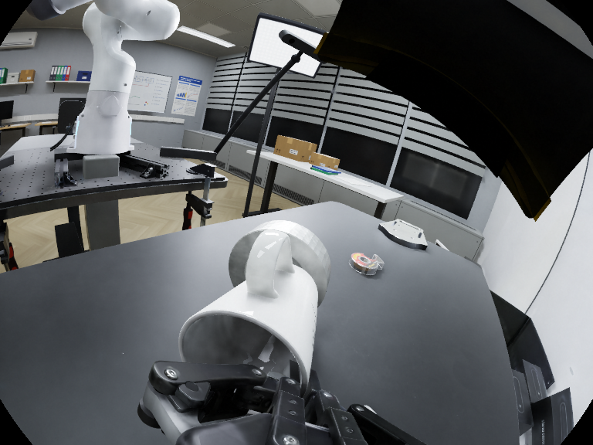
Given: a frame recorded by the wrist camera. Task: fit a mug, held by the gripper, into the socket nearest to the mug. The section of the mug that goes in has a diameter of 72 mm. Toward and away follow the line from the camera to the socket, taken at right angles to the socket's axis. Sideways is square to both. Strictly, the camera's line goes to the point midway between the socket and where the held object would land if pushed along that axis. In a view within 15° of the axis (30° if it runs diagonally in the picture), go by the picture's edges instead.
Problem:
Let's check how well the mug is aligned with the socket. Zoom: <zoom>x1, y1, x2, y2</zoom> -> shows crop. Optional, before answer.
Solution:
<zoom>150, 170, 360, 380</zoom>
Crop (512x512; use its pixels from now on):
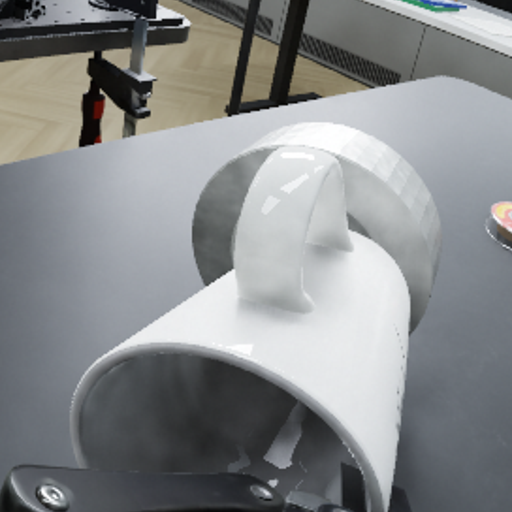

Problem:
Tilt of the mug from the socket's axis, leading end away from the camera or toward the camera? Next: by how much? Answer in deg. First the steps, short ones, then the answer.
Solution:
If it were straight, the mug would be seen about 38° from end-on
It's seen about 27° from end-on
Its back end leans 38 - 27 = 11° toward the camera, so its leading end points away from the camera
So: 11 degrees away

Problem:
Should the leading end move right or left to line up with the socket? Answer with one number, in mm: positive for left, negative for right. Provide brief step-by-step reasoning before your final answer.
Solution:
Leading end at (331, 301), socket at (303, 266)
Gap along the axis ≈ 21.1 mm
Pushed straight in, it lands at (344, 277)
Its miss has a component of 40.2 px right
Scale that way ≈ 2.14 px/mm
Offset = 40.2 / 2.14 = 18.8 mm
So: 18.8

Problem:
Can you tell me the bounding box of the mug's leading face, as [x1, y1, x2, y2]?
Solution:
[256, 226, 410, 369]

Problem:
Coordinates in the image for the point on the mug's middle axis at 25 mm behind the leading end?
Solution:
(316, 325)

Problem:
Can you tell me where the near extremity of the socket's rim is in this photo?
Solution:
(339, 206)

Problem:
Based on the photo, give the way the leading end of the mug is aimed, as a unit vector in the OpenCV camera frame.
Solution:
[0.19, -0.10, 0.98]

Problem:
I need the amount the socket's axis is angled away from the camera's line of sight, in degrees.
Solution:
36

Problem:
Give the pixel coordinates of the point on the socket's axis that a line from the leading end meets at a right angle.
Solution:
(287, 289)
